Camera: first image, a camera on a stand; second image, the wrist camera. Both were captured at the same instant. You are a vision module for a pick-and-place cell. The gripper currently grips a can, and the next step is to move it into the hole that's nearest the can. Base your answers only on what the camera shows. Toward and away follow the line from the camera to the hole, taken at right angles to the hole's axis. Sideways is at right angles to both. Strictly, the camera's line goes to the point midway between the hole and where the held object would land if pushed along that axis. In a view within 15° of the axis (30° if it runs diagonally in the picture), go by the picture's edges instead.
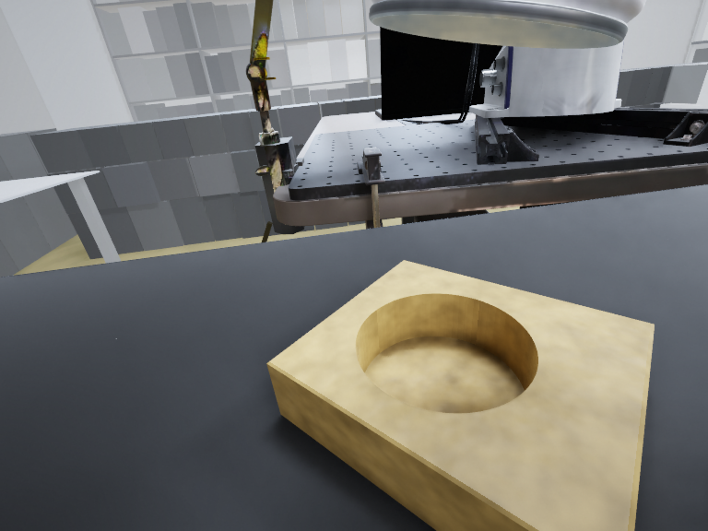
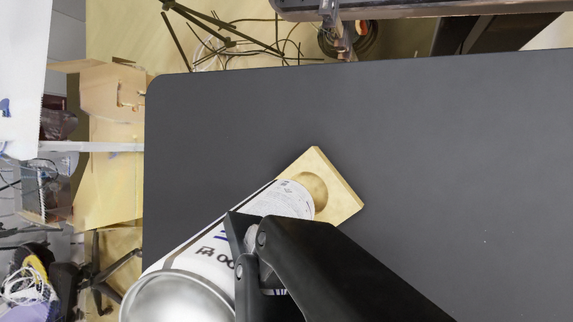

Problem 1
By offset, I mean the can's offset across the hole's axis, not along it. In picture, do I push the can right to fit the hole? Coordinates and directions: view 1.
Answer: No
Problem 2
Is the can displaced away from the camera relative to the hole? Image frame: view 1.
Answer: Yes
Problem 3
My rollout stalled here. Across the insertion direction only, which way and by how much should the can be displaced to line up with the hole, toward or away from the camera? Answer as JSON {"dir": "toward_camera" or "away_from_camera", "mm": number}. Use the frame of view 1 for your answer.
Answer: {"dir": "toward_camera", "mm": 7.9}
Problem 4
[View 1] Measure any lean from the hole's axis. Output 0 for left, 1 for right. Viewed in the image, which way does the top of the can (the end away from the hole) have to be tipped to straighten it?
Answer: 0
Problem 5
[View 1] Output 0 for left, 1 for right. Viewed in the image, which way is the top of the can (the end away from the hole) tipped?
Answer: 1
